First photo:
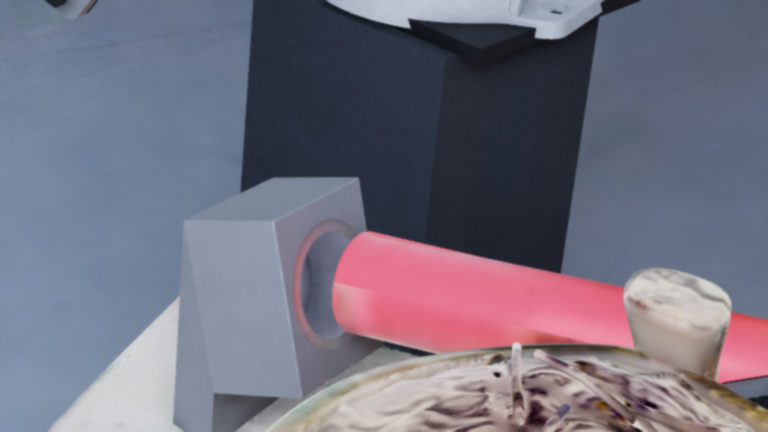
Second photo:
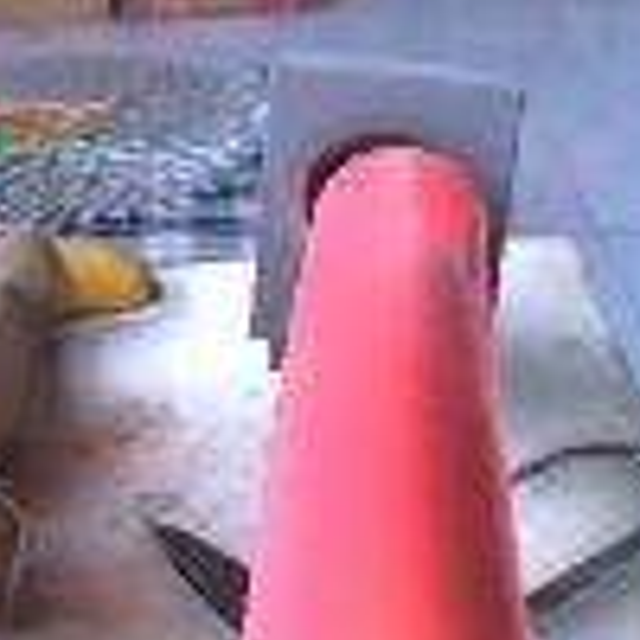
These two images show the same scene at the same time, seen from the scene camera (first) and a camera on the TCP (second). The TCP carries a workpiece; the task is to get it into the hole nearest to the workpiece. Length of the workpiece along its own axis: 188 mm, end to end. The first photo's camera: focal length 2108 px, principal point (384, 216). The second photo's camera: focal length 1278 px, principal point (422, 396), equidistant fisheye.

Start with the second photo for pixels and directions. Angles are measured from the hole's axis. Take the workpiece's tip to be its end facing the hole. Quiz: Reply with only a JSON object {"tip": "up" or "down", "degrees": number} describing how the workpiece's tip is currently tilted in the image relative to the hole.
{"tip": "up", "degrees": 11}

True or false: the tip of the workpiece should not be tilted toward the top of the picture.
True

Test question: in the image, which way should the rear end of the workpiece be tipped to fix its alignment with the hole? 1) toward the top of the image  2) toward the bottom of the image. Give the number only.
1

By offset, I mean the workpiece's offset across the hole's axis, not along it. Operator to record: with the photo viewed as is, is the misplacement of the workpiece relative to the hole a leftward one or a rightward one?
Rightward

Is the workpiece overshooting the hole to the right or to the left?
right
